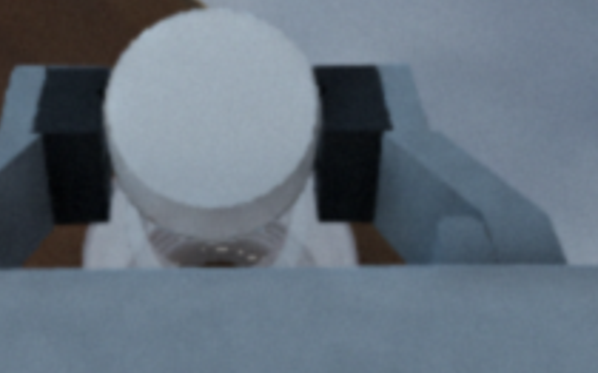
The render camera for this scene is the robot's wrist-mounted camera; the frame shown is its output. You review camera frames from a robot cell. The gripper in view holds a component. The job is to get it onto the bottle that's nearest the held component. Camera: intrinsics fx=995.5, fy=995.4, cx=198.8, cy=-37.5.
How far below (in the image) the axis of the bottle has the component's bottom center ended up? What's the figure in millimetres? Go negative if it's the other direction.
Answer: -4.4
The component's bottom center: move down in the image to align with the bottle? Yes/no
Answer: Yes
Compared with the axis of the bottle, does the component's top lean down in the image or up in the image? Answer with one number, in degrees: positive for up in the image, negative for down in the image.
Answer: +1
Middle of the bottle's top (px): (216, 213)
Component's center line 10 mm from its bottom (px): (212, 122)
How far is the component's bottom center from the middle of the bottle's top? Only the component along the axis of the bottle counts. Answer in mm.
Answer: Hard to tell when looking along the axis: about 16 to 35 mm. A look from the side would help.
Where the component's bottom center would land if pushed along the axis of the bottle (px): (215, 189)
